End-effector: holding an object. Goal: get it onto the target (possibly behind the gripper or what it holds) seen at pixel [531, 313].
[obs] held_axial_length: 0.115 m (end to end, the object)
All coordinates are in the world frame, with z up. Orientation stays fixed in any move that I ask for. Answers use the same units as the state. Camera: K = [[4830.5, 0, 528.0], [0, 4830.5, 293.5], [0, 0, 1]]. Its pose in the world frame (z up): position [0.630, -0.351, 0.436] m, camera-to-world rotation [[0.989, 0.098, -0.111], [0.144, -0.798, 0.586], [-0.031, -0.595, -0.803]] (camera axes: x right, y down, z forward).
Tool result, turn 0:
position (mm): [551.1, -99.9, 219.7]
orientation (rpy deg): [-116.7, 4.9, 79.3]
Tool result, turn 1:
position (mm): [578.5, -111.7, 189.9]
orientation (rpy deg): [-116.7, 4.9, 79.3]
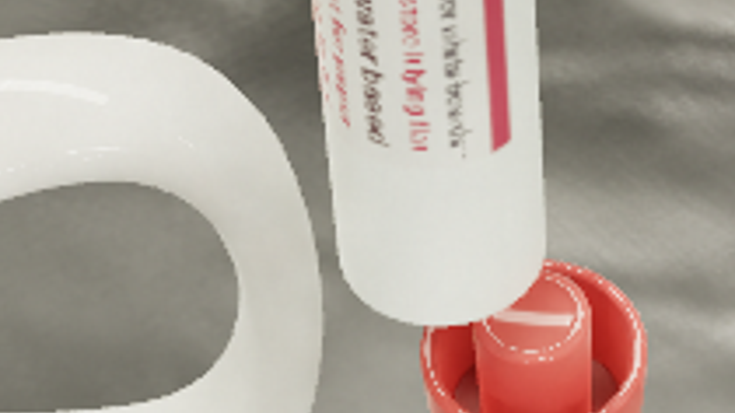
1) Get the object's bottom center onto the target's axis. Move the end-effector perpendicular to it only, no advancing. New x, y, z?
[586.4, -115.9, 189.9]
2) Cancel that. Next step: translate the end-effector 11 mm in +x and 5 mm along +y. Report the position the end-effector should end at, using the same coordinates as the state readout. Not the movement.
[589.5, -106.7, 189.9]
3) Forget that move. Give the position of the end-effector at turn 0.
[551.1, -99.9, 219.7]
